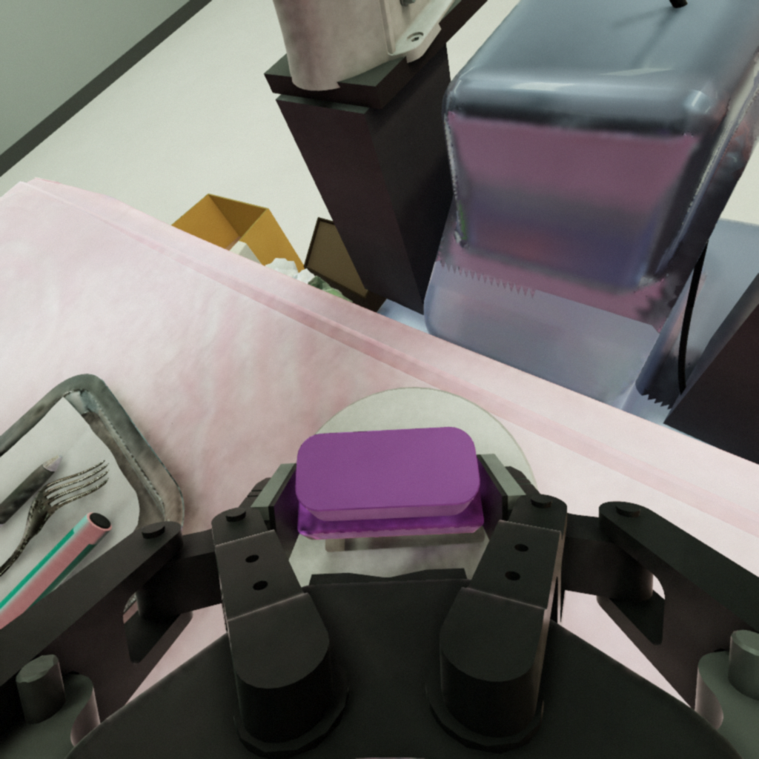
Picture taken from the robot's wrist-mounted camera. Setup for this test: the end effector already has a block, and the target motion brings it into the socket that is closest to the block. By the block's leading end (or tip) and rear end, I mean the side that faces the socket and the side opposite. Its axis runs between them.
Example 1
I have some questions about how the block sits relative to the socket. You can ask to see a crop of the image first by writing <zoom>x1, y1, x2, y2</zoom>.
<zoom>260, 360, 570, 670</zoom>
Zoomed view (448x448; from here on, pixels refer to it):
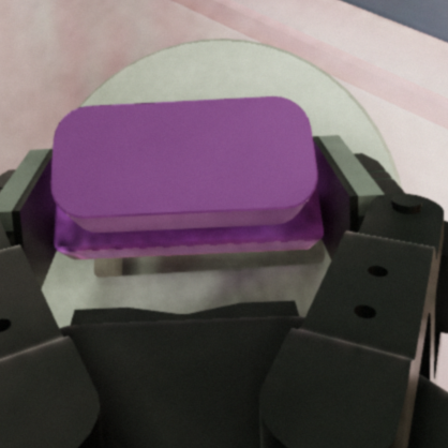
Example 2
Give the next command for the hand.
Tilt the block's rear end 14 degrees to the left, pivoting on its leading end. Shift the block 1.1 mm to the right and 1.9 mm toward the bottom of the picture. Then guide it straight in.
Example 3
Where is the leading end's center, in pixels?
[187, 192]
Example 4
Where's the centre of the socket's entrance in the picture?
[201, 208]
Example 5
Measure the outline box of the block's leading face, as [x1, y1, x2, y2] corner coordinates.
[68, 130, 313, 260]
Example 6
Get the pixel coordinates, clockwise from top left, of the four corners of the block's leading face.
[73, 141], [296, 130], [313, 249], [68, 260]
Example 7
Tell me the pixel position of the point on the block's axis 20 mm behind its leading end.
[184, 175]
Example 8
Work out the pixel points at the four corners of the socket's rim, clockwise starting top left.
[98, 164], [308, 140], [326, 263], [93, 277]
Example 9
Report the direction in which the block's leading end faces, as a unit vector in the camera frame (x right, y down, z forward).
[0.05, 0.46, 0.89]
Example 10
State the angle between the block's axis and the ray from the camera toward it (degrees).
12
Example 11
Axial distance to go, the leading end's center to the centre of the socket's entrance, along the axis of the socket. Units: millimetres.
11.6 mm
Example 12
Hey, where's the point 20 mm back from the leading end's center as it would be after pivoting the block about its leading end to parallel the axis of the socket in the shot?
[165, 173]
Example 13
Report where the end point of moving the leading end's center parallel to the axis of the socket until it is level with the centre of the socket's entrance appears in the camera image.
[197, 202]
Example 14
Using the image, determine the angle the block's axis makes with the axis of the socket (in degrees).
14
